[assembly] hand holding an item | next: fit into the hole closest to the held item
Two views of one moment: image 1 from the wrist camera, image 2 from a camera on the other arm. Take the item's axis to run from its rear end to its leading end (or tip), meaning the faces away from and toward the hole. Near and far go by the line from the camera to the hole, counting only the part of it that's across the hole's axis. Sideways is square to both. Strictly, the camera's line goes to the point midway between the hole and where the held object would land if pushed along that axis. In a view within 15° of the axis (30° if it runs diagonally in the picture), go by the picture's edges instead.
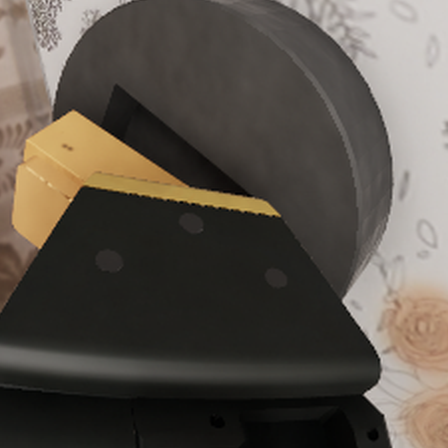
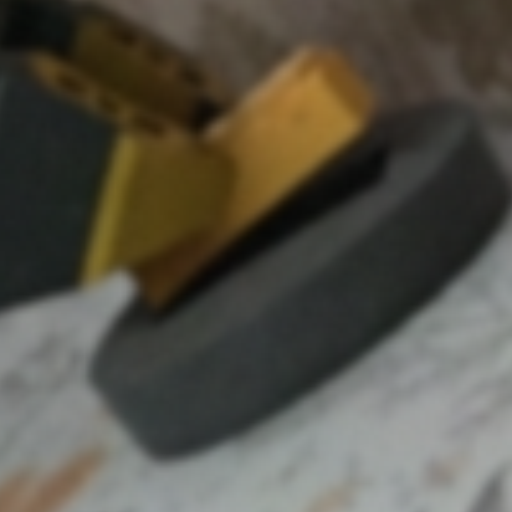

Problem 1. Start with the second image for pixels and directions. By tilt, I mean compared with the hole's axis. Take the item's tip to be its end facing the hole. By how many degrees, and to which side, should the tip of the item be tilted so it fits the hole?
8.8° to the left
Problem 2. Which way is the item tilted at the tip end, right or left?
Right
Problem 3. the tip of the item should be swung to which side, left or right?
left
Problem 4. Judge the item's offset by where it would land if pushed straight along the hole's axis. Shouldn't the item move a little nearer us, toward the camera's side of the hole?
Yes
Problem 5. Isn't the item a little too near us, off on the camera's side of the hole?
No
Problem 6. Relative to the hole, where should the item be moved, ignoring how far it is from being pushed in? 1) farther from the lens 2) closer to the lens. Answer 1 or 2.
2
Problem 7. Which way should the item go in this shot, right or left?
It should go left.
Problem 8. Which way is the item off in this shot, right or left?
It's off to the right.
